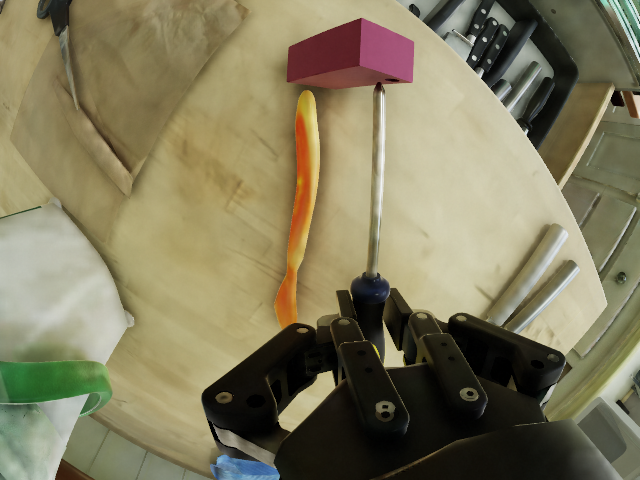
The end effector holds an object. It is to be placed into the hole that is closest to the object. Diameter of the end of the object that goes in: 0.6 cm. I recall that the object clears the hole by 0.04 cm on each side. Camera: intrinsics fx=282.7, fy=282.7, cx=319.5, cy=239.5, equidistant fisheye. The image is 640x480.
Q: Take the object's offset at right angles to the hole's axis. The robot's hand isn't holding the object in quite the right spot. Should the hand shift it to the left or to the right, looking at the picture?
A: It should shift it to the right.

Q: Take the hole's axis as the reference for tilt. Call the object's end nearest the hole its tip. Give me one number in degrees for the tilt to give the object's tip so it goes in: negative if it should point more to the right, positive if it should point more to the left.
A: -3°

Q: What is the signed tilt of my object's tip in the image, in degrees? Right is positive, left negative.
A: -3°

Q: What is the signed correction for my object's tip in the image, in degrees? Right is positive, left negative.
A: 3°
